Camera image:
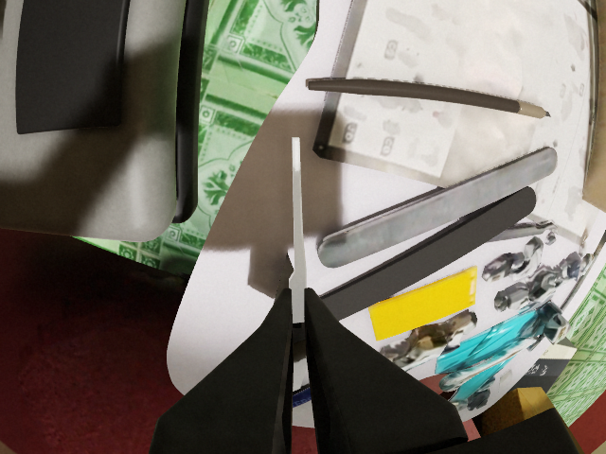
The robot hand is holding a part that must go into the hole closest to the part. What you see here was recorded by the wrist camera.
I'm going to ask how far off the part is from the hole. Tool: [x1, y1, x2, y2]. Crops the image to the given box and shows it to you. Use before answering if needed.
[250, 270, 350, 370]
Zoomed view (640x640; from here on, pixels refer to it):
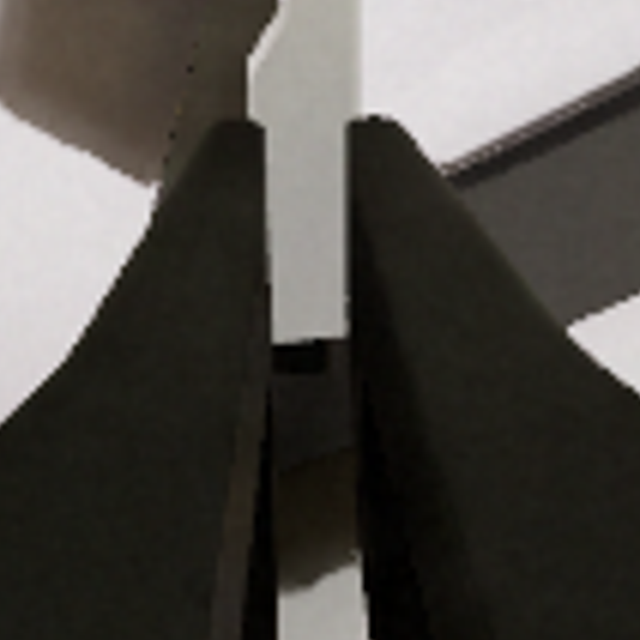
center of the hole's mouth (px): (272, 354)
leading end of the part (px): (310, 334)
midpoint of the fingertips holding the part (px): (306, 196)
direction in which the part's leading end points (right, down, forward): [0.02, 0.89, 0.45]
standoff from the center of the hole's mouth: 3 mm
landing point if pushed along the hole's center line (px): (303, 364)
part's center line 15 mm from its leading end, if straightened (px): (353, 145)
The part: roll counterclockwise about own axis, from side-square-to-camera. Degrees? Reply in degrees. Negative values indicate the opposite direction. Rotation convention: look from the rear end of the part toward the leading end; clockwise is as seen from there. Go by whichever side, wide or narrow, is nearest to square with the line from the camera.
5.8
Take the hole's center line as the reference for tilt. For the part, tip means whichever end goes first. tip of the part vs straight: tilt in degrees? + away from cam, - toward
+5.0°
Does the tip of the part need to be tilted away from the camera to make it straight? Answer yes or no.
no
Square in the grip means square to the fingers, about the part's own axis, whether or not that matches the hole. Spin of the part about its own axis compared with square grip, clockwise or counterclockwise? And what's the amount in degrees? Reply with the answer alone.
5.3 degrees counterclockwise
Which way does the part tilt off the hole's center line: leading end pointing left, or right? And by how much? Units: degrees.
10.7 degrees right
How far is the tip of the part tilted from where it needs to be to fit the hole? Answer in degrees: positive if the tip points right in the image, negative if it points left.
+10.7°
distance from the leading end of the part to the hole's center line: 2 mm
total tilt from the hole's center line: 11.8 degrees
